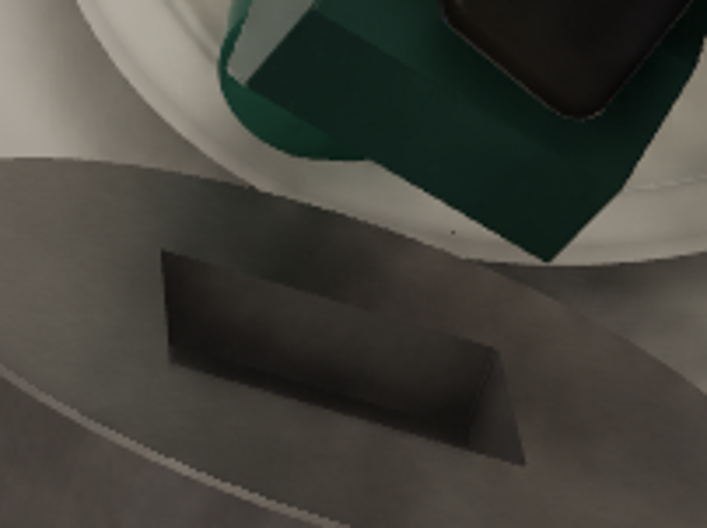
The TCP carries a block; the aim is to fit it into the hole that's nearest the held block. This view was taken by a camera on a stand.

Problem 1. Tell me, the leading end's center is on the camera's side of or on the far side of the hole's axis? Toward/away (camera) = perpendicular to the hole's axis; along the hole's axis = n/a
far side

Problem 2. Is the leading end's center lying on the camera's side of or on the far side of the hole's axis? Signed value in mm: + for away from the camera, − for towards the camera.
3

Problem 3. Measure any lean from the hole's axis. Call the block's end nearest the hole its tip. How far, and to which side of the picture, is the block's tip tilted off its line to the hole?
11° to the left

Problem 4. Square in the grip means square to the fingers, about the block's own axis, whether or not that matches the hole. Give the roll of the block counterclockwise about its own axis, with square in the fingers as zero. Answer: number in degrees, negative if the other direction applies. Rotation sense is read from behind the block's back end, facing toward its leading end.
1

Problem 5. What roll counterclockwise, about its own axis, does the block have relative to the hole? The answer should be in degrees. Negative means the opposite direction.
0

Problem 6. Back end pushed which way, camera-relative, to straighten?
Toward the camera.

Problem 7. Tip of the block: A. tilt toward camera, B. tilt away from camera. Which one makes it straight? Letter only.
B
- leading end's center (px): (385, 167)
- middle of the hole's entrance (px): (339, 355)
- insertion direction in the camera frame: [-0.29, 0.88, 0.38]
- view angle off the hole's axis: 72°
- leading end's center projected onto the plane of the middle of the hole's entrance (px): (323, 341)
